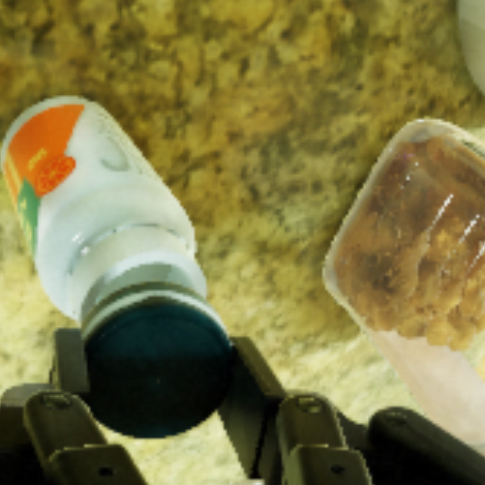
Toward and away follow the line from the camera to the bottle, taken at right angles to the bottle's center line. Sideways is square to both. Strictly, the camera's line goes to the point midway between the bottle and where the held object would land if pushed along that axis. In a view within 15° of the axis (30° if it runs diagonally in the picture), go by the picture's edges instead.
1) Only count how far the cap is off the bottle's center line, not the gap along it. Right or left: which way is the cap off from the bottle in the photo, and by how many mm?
Left, 4 mm
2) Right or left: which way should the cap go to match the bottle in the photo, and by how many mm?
Right, 4 mm
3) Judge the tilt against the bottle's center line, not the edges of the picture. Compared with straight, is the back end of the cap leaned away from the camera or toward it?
Toward the camera
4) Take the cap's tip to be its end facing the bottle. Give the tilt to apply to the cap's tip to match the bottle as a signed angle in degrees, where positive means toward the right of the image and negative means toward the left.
-6°
